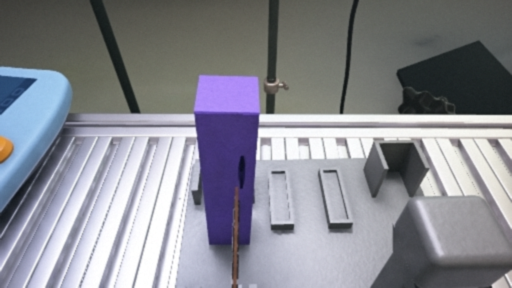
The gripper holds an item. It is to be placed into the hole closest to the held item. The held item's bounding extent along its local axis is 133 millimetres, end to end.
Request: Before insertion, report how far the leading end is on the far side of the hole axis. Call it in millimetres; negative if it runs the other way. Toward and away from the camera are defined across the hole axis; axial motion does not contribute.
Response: -2.8
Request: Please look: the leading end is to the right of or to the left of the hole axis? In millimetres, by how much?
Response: Left, 2.5 mm
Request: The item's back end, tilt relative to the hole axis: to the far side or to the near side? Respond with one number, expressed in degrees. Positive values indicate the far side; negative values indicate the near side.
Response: 20.7
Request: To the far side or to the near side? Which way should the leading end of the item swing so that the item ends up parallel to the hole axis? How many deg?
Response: Far side, 20.7 degrees
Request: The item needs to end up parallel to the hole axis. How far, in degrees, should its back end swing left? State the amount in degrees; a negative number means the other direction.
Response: -0.3
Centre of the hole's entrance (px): (241, 173)
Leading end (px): (236, 194)
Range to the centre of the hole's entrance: 19.6 cm
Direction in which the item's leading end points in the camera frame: [0.00, -0.92, 0.39]
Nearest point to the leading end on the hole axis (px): (241, 197)
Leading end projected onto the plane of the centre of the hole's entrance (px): (237, 170)
